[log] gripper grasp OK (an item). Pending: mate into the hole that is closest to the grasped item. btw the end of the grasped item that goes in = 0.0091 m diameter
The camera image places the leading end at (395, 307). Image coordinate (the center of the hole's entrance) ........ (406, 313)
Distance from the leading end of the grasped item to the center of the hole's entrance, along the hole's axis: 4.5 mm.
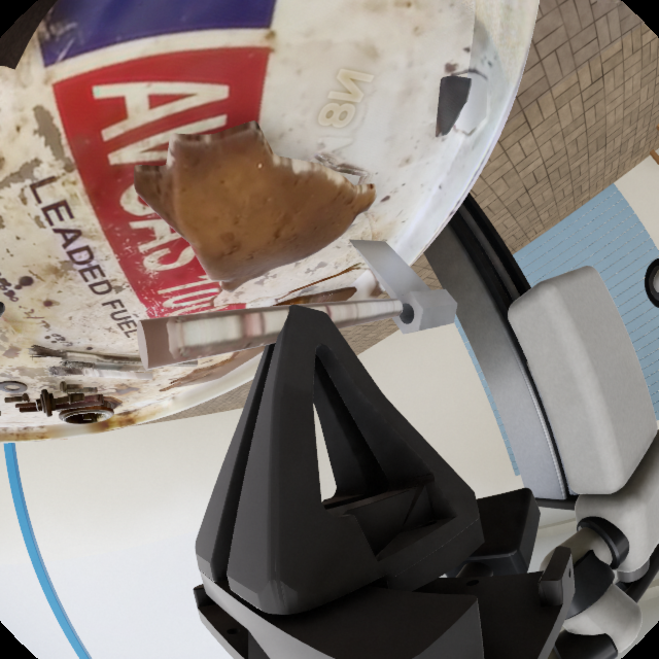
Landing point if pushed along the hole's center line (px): (402, 306)
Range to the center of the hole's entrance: 14.4 cm
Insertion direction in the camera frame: [0.84, -0.14, 0.52]

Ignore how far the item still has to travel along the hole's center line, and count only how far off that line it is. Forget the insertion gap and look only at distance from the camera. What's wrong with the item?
Too far from the camera.
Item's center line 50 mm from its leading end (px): (318, 318)
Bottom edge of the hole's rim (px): (407, 324)
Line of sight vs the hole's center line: 44°

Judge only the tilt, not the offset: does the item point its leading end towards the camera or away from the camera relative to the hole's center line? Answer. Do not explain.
Away
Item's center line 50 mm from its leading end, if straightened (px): (299, 319)
